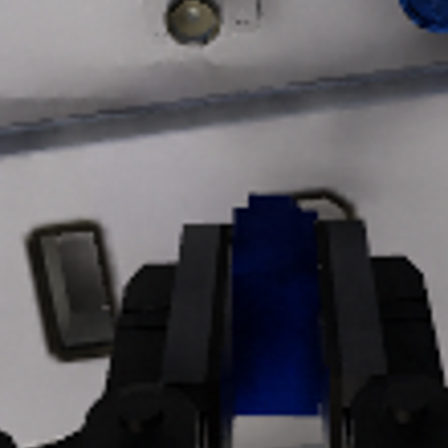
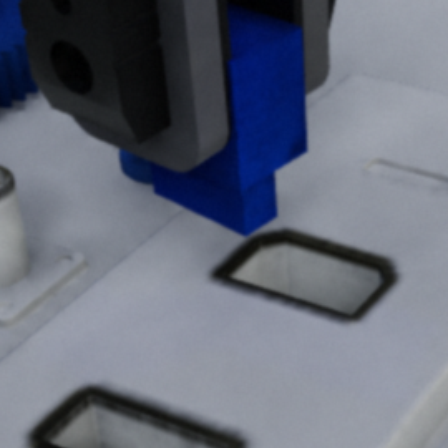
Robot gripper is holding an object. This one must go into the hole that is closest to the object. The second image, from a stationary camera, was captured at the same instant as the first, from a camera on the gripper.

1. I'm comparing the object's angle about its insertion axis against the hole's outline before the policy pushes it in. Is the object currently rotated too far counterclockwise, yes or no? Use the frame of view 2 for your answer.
No.
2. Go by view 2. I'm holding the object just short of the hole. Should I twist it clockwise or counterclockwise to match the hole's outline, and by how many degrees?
Counterclockwise, 10 degrees.
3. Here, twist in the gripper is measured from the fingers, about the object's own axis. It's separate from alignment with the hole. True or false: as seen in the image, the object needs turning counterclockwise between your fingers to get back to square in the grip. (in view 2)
True
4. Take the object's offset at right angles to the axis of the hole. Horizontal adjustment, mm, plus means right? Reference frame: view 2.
10.9 mm
